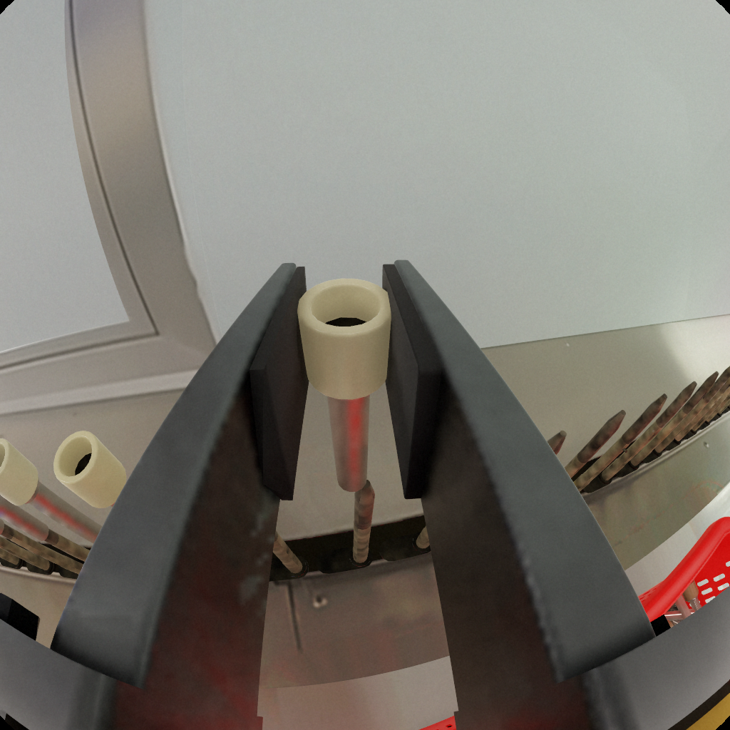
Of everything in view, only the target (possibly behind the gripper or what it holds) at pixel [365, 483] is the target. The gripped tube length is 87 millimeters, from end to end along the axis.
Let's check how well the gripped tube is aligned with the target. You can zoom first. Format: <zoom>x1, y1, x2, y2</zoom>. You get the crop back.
<zoom>320, 440, 420, 540</zoom>
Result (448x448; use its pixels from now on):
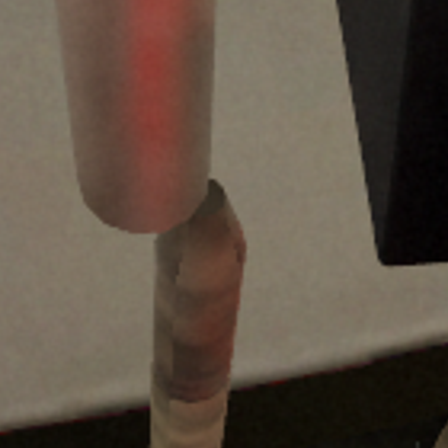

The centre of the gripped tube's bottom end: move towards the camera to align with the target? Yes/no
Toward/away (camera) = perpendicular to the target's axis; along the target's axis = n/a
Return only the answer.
Yes

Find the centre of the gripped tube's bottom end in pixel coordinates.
(143, 174)

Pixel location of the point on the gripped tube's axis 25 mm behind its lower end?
(137, 37)

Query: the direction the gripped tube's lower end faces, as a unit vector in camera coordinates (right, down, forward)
[-0.01, 0.70, 0.72]

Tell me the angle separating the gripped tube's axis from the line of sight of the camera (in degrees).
25°

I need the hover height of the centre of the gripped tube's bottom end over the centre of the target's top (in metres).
0.0008 m

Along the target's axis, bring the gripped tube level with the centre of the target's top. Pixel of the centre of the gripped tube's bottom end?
(143, 178)

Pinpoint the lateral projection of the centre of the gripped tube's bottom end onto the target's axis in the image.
(204, 192)
